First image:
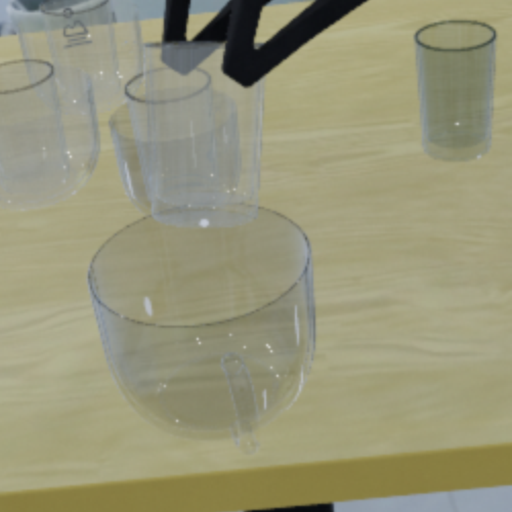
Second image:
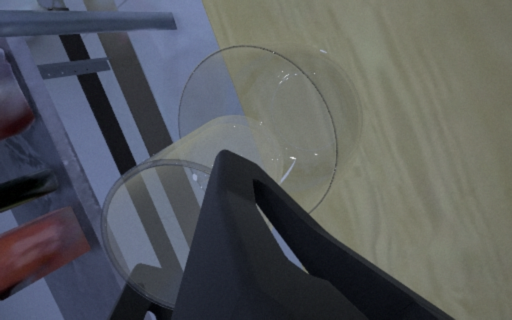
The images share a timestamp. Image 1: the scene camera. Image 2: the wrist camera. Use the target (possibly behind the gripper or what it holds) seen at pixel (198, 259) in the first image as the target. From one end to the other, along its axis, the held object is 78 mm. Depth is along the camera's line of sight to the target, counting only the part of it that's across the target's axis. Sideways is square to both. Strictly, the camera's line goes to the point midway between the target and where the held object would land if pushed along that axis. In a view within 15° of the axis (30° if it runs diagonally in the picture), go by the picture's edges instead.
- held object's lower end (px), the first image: [204, 218]
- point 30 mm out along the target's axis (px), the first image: [190, 201]
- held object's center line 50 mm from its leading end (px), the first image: [205, 106]
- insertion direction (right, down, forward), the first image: [0.11, 0.88, 0.46]
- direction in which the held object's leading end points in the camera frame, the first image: [0.00, 0.99, 0.13]
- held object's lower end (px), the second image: [236, 160]
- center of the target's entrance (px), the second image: [248, 142]
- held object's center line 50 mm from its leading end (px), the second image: [206, 203]
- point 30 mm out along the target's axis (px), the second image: [214, 159]
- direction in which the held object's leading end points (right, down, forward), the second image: [0.18, -0.32, 0.93]
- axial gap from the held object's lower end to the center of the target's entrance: 18.9 mm
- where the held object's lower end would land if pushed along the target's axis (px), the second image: [256, 149]
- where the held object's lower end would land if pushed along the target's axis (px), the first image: [210, 254]

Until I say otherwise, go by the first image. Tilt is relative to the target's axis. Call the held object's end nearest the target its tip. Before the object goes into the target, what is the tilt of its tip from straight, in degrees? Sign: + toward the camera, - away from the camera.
+20°

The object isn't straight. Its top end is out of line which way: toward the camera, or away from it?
away

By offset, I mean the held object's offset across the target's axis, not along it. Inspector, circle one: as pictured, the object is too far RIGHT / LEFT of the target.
Right

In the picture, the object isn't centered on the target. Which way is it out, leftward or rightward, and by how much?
Rightward, 5.3 mm

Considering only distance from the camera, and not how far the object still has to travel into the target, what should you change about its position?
Move it closer to the camera

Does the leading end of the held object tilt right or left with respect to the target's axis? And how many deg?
left, 8 degrees

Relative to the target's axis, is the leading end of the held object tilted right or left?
left
